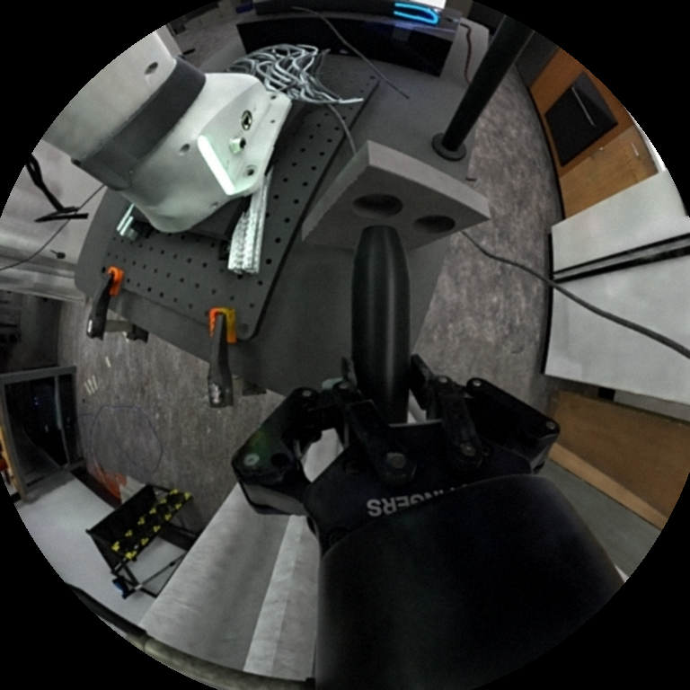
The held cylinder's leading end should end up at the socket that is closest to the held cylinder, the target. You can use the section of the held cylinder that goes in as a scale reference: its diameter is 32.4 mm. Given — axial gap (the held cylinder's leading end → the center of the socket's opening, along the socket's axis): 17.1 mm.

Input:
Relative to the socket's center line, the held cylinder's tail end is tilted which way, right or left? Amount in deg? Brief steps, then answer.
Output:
Leading end at [379, 230]
50 mm back along its center line: [381, 303]
If it were straight, that would be at [381, 302]
The difference has a component of 0.8 px left
At about 1.55 px/mm, that's 0.8 / 1.55 = 0.5 mm
Its tail end leans asin(0.5 / 50) = 1° that way, so its leading end points right
Final answer: Left, 1°
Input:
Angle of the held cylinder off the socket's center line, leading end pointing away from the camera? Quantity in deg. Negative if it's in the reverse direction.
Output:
-4
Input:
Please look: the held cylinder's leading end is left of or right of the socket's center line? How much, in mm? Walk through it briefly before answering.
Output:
Leading end at [379, 230], socket at [377, 207]
Gap along the axis ≈ 17.1 mm
Pushed straight in, it lands at [378, 208]
Its miss has a component of 0.8 px right
Scale that way ≈ 1.45 px/mm
Offset = 0.8 / 1.45 = 0.6 mm
Final answer: Right, 0.6 mm
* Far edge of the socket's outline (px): [377, 218]
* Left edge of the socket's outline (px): [351, 208]
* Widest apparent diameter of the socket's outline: 52 px
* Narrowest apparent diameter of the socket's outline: 25 px
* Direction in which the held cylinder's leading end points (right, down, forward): [-0.01, -1.00, -0.09]
